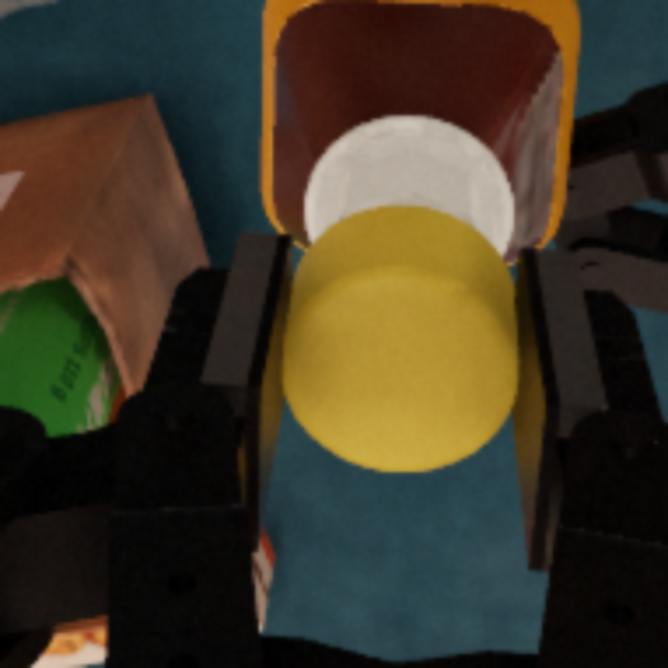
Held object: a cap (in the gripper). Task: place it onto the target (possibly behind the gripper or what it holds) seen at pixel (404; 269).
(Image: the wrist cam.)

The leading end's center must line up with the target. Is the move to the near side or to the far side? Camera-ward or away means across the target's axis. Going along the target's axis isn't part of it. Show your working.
Leading end at (403, 304), target at (404, 269)
Gap along the axis ≈ 13.2 mm
Pushed straight on, it lands at (406, 256)
Its miss has a component of 12.3 px to the near side
Scale that way ≈ 6.03 px/mm
Offset = 12.3 / 6.03 = 2.0 mm
Final answer: far side
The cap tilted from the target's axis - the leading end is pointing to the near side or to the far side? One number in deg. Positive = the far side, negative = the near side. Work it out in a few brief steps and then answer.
If it were straight, the cap would be seen about 31° from end-on
It's seen about 32° from end-on
Its tail end leans 32 - 31 = 1° to the far side, so its leading end points to the near side
Final answer: -1
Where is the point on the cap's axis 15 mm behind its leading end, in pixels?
(399, 367)
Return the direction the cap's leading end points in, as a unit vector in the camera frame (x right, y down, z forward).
[0.07, -0.35, 0.93]
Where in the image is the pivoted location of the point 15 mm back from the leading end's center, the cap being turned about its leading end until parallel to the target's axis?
(399, 366)
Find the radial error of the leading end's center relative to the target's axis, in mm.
2.0 mm
